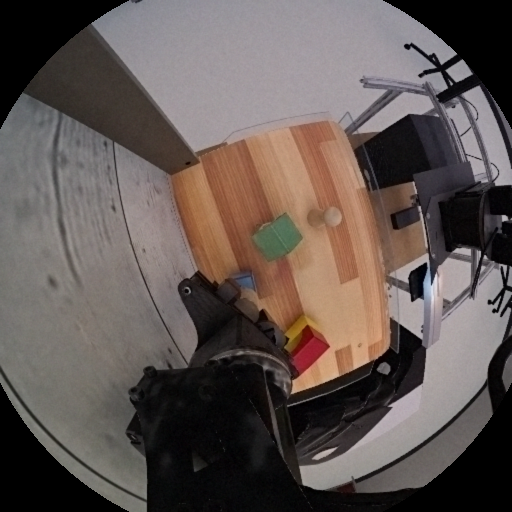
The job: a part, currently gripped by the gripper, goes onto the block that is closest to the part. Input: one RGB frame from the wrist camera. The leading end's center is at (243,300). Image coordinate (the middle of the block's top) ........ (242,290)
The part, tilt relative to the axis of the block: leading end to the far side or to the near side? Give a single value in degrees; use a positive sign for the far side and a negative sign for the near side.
-1

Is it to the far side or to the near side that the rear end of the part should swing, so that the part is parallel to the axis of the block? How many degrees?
near side, 1°

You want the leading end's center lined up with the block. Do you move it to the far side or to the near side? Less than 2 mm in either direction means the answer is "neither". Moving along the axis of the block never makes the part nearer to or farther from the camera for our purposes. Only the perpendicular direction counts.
neither

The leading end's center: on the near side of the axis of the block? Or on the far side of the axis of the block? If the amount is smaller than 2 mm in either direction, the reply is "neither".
neither

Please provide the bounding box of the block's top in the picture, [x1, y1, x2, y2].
[226, 274, 258, 305]

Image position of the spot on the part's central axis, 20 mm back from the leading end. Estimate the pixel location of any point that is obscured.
(242,309)

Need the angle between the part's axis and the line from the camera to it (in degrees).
23°

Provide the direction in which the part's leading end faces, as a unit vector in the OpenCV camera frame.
[0.00, -0.16, 0.99]

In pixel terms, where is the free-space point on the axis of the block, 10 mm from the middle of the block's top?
(241,293)

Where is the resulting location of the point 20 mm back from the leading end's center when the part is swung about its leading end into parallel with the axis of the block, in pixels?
(242,309)

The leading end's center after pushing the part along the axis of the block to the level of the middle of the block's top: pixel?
(244,291)

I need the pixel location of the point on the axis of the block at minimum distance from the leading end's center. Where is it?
(241,300)
